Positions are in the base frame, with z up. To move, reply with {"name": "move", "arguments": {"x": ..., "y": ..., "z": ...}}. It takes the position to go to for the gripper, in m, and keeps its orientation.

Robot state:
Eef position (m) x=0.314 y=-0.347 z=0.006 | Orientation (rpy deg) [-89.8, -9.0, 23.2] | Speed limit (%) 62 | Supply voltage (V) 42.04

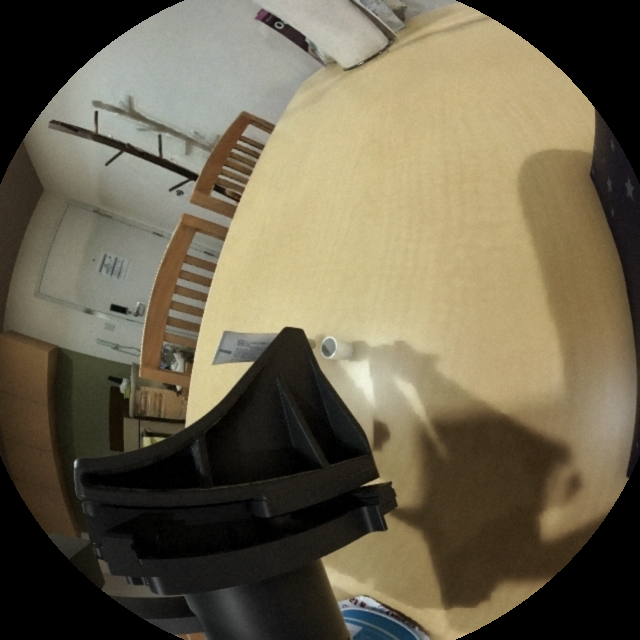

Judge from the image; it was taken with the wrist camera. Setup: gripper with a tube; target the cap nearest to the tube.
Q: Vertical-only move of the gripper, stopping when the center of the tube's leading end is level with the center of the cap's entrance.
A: {"name": "move", "arguments": {"x": 0.314, "y": -0.347, "z": -0.008}}
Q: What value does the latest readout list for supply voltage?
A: 42.04 V
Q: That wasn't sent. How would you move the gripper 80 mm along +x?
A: {"name": "move", "arguments": {"x": 0.394, "y": -0.347, "z": 0.006}}
